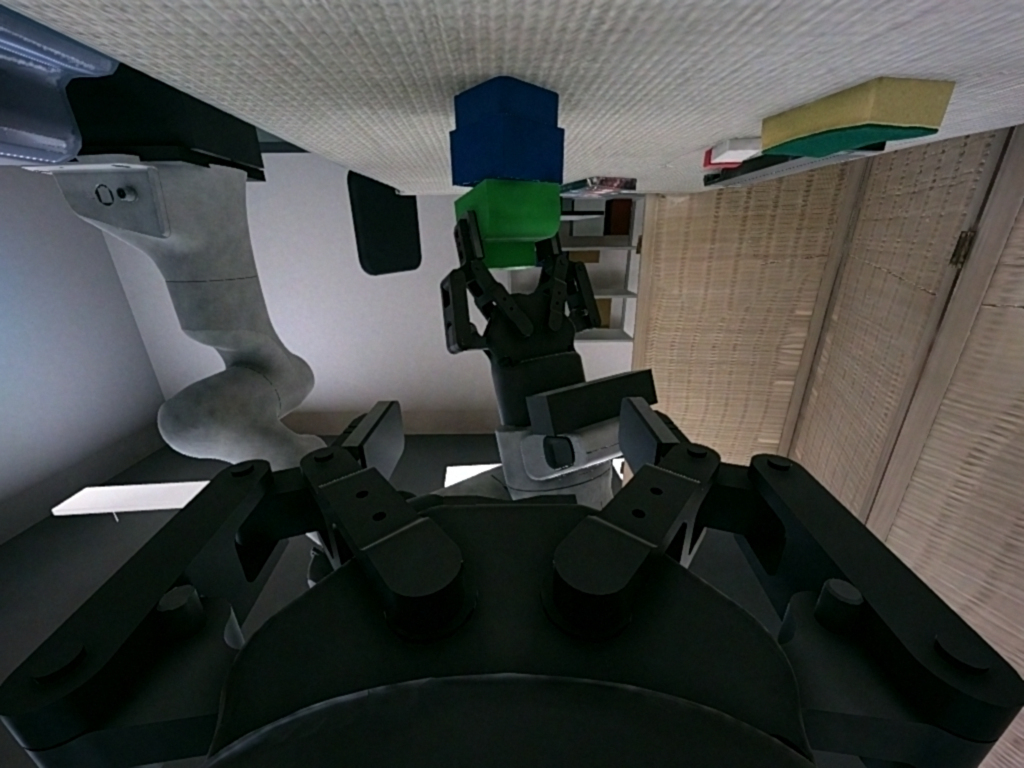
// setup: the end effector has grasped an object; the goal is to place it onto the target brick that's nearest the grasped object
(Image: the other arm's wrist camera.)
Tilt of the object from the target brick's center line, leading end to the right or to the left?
left
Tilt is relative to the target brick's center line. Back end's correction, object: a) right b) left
b
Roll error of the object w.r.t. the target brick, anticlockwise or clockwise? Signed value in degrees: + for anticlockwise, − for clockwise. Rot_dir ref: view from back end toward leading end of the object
+13
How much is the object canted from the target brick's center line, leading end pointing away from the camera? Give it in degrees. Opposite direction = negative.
+8
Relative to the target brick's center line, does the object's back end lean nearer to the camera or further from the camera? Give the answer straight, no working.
nearer
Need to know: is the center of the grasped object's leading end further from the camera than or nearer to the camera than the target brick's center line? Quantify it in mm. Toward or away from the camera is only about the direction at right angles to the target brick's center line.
Can't tell exactly from this view: somewhere between 18.0 mm nearer and 8.0 mm further. I'd look again from closer, or from another side.
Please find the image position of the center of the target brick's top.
(507, 184)
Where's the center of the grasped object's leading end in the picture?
(504, 192)
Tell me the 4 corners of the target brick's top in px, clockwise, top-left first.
(452, 185), (503, 176), (563, 183), (509, 191)
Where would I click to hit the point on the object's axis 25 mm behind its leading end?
(507, 226)
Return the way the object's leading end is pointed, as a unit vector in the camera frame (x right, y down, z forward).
[-0.09, -0.97, -0.23]
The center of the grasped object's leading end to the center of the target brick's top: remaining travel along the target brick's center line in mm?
5.8 mm
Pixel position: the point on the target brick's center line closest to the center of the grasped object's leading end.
(507, 192)
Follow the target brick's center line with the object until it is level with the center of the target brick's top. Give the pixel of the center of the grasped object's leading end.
(504, 184)
